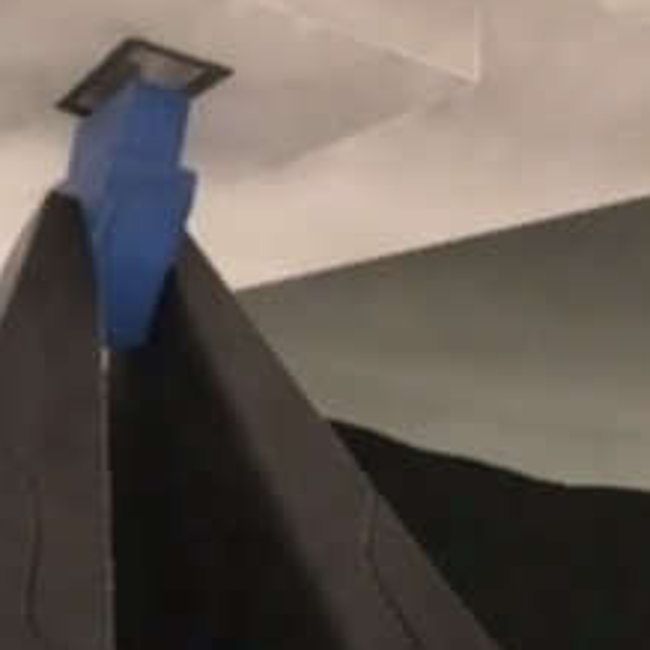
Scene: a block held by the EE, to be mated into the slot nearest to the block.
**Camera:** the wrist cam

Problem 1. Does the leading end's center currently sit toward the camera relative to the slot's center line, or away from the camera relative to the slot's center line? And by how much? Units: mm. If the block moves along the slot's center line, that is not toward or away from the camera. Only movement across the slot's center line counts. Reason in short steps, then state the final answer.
Leading end at [130, 111], slot at [135, 91]
Gap along the axis ≈ 0.7 mm
Pushed straight in, it lands at [131, 105]
Its miss has a component of 14.6 px away from the camera
Scale that way ≈ 3.44 px/mm
Offset = 14.6 / 3.44 = 4.2 mm
Final answer: away, 4.2 mm

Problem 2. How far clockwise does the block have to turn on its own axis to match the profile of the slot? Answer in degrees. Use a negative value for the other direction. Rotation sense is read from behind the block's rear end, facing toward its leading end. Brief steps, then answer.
Across its leading end, its midline runs from [104, 103] to [155, 119]
Matched to the slot, that would run from [104, 103] to [155, 119]
So it's rolled about 0°
Final answer: 0

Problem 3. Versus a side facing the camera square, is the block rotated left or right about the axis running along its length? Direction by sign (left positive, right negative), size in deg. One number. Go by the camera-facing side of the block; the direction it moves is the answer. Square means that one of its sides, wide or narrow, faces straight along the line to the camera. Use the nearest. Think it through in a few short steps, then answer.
Across its leading end, its midline runs from [104, 103] to [155, 119]
Square to the camera, that would run from [102, 106] to [158, 116]
So it's rolled about 20° right
Final answer: -20

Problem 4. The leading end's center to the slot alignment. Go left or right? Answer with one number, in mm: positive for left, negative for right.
-0.2
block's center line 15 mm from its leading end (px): [107, 236]
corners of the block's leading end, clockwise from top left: [76, 125], [137, 77], [192, 95], [124, 139]
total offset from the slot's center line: 4.2 mm
